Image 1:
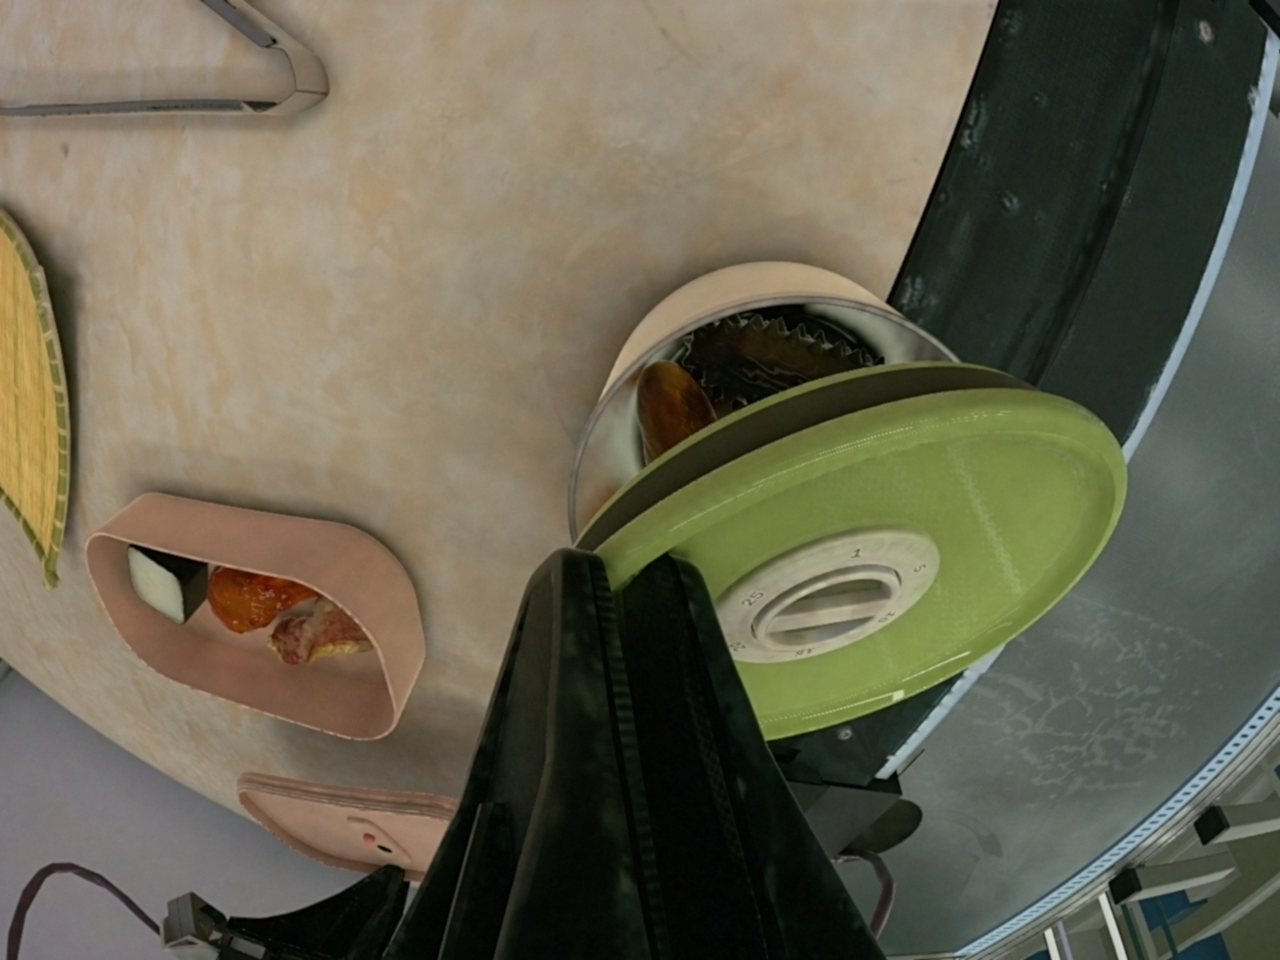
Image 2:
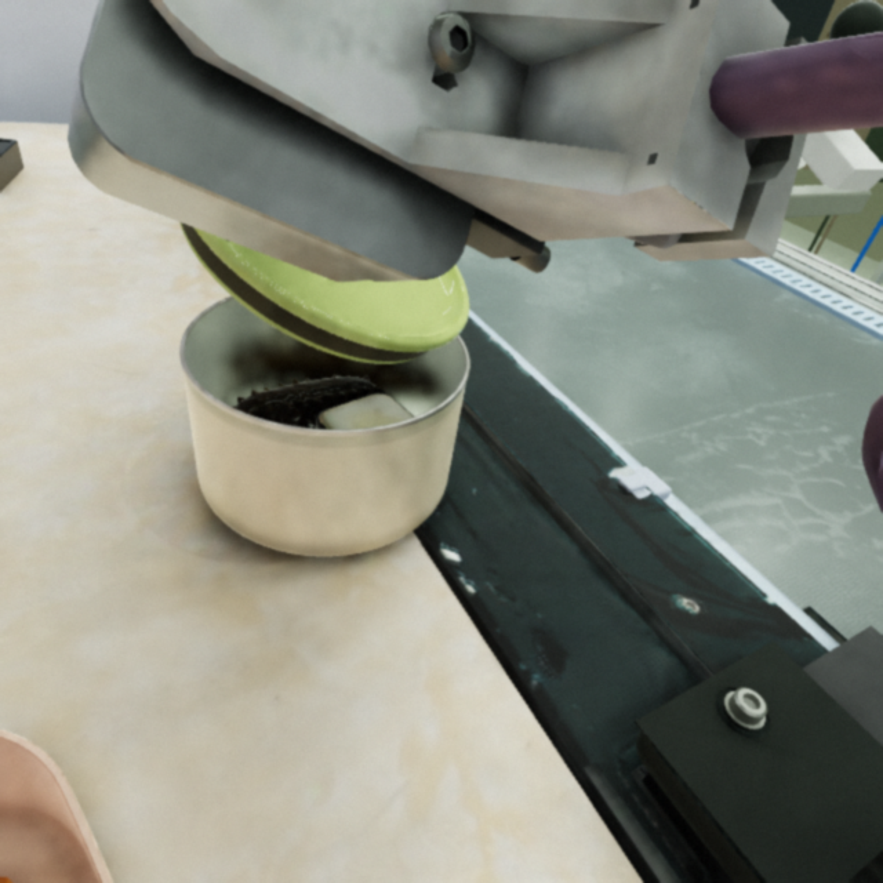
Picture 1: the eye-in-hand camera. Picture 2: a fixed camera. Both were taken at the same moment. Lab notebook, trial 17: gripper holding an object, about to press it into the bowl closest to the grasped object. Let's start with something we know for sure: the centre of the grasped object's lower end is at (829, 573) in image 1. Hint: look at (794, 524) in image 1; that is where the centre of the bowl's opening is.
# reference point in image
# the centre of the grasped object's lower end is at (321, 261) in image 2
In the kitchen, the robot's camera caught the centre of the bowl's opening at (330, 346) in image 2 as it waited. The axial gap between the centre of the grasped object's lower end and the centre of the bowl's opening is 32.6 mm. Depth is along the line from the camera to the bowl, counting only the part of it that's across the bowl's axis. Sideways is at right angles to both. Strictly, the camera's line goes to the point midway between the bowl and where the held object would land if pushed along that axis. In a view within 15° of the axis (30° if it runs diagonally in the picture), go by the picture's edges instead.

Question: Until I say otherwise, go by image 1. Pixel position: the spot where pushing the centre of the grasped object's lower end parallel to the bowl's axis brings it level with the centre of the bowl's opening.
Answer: (804, 492)

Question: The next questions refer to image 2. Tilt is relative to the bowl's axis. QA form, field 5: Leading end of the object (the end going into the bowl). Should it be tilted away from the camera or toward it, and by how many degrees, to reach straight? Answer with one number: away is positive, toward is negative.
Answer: -8°

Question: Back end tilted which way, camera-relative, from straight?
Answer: Toward the camera.

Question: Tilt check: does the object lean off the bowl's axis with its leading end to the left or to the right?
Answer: Left

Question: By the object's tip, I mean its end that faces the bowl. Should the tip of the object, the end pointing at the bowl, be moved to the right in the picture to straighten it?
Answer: Yes

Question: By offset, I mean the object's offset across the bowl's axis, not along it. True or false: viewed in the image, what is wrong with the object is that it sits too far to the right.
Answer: False

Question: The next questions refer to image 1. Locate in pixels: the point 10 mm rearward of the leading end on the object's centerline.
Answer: (845, 616)

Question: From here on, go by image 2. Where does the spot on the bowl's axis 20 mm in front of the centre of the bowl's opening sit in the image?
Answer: (332, 301)

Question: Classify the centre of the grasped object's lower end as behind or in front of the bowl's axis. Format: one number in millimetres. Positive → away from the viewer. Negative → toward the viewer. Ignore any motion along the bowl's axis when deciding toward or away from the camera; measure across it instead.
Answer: 8

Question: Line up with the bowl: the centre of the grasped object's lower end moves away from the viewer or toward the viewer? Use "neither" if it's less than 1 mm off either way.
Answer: Toward

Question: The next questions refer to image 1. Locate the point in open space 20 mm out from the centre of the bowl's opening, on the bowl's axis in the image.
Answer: (807, 572)

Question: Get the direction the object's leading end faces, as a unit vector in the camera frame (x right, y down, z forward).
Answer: [-0.15, -0.75, 0.64]

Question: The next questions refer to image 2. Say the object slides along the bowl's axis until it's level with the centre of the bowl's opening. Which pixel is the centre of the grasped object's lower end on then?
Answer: (318, 335)
